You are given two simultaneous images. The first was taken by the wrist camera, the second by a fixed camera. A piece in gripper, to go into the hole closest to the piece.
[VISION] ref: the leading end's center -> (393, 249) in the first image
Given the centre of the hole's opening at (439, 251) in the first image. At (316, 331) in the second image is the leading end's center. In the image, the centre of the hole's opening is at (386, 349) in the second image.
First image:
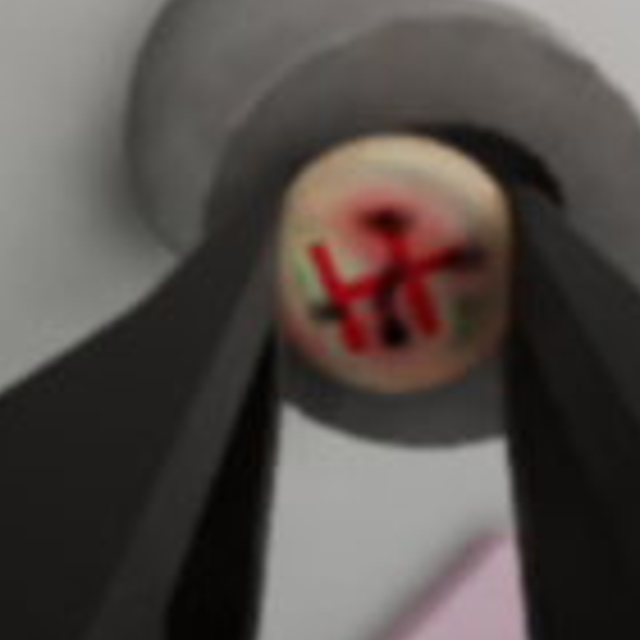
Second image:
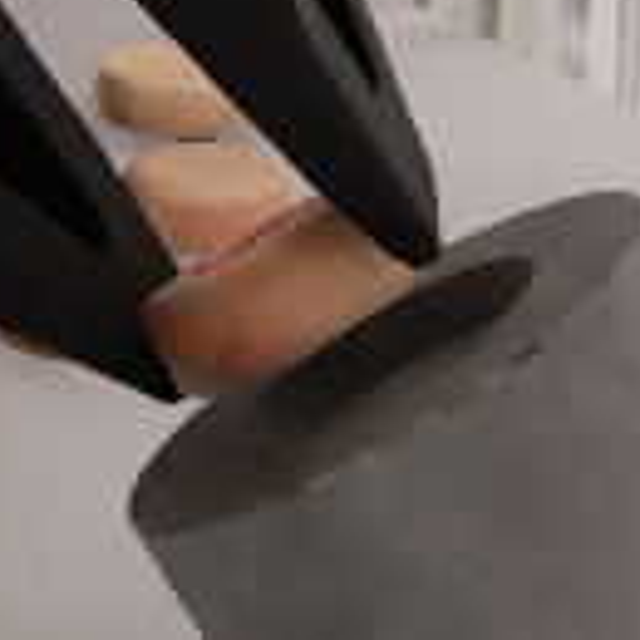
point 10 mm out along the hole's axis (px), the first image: (446, 288)
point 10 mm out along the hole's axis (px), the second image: (330, 256)
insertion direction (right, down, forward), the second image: [0.49, 0.84, 0.22]
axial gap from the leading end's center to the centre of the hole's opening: 4.0 mm
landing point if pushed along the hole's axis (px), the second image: (339, 368)
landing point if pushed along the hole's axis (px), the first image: (391, 235)
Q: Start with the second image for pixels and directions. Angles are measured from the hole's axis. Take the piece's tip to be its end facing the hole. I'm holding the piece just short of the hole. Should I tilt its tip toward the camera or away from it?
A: Away from the camera.
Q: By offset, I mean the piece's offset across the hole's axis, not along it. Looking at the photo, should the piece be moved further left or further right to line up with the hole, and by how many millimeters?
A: Further right, 4.5 mm
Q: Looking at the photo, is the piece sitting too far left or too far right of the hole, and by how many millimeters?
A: Too far left, 4.5 mm
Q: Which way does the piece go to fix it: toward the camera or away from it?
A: Toward the camera, 3.5 mm.
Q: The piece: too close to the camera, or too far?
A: Too far
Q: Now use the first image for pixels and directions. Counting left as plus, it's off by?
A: 5.0 mm
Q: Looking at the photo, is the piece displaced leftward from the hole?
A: Yes
